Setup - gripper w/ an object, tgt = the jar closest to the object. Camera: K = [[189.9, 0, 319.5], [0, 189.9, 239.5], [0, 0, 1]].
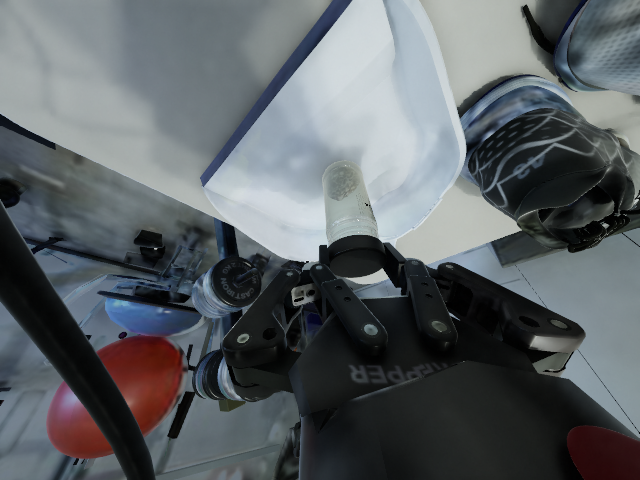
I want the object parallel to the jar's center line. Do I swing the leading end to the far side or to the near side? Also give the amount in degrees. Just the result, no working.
0 degrees

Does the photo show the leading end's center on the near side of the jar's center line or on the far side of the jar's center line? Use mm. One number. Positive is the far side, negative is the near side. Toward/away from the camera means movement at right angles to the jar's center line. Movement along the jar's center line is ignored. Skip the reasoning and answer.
-0.8

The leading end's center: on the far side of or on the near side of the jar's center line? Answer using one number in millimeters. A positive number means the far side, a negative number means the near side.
-0.8

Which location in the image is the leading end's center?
(354, 252)

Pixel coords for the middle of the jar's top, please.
(354, 247)

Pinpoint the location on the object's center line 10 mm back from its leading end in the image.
(356, 262)

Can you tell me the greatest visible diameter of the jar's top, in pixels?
49

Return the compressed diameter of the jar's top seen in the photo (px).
27

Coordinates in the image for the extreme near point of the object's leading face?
(351, 234)

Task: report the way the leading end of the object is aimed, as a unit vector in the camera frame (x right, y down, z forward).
[-0.03, -0.80, 0.60]

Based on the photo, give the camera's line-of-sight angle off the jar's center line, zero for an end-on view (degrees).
57

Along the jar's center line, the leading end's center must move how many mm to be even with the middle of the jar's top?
5.5 mm

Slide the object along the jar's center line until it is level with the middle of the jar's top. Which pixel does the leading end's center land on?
(353, 246)
